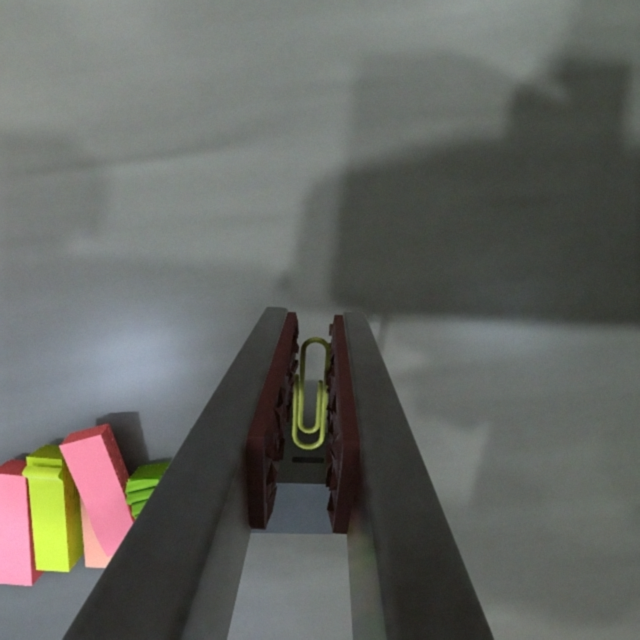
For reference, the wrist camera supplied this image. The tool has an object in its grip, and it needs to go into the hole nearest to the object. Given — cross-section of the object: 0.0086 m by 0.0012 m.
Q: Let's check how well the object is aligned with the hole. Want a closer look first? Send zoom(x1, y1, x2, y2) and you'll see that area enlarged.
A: zoom(250, 340, 400, 490)
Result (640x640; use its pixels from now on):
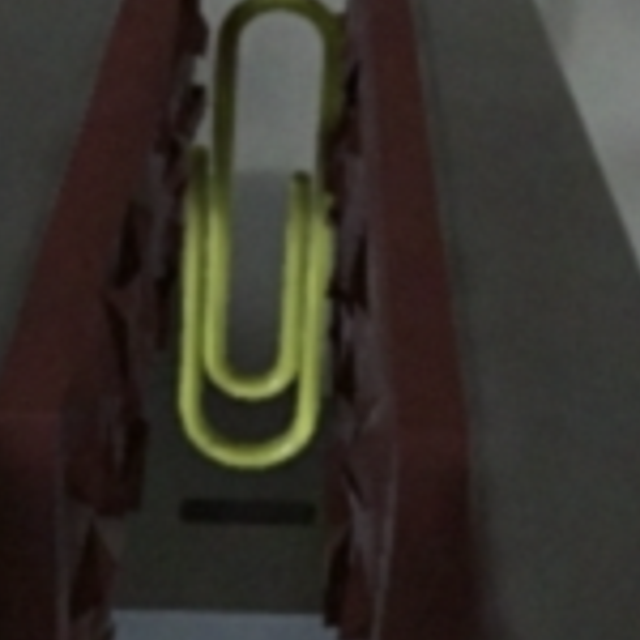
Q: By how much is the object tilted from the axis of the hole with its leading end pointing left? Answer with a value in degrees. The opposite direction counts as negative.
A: 0
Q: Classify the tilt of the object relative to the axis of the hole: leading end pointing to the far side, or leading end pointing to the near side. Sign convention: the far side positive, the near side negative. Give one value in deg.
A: -4
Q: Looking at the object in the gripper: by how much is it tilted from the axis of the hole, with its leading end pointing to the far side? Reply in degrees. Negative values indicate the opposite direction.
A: -4
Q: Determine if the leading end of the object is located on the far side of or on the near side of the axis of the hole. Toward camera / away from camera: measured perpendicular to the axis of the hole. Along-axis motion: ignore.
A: Near side
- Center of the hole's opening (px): (247, 512)
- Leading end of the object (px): (245, 463)
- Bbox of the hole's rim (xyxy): [177, 498, 316, 525]
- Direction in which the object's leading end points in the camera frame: [-0.06, 0.94, 0.34]
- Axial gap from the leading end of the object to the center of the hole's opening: 6.4 mm
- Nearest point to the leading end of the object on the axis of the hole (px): (251, 441)
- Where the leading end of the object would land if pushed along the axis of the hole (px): (241, 535)
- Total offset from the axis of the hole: 1.9 mm
